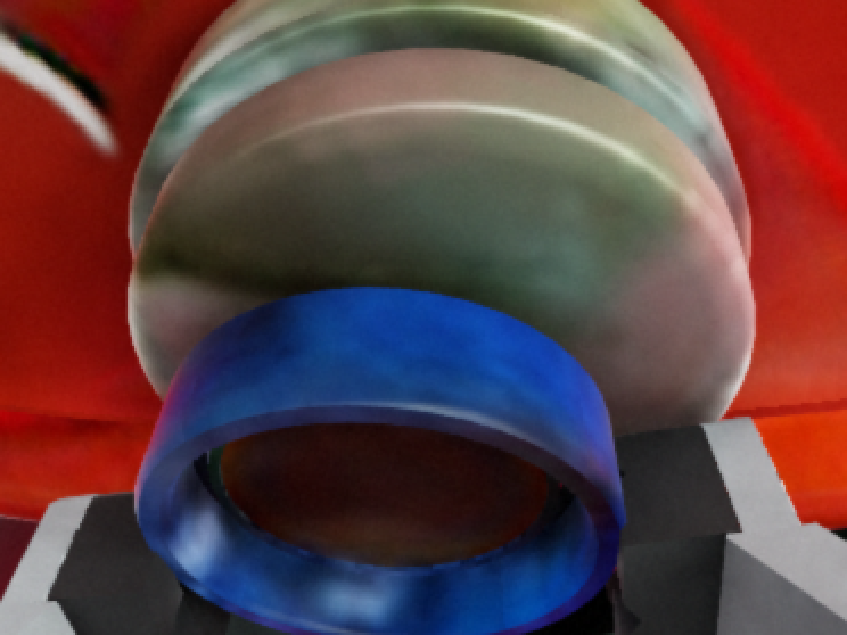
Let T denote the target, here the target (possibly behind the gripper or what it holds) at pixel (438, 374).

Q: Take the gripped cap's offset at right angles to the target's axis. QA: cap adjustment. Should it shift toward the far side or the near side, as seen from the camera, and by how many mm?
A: Near side, 7.6 mm

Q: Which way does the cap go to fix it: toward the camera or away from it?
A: Toward the camera, 7.6 mm.

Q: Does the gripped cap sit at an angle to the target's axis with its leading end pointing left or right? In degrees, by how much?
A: 0°

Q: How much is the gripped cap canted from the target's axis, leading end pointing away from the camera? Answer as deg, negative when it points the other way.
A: 0

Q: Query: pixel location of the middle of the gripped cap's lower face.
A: (387, 438)

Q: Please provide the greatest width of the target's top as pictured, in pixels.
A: 631 px

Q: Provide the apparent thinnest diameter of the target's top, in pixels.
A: 422 px

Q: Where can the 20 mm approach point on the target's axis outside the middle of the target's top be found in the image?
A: (426, 588)

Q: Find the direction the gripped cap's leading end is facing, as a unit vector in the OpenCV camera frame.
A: [0.10, -0.81, 0.57]

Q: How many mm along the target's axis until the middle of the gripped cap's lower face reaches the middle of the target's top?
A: 1.5 mm

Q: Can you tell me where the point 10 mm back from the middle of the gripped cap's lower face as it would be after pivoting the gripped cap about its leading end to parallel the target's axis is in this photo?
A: (378, 534)

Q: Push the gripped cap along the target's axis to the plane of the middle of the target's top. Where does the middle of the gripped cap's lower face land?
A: (388, 424)
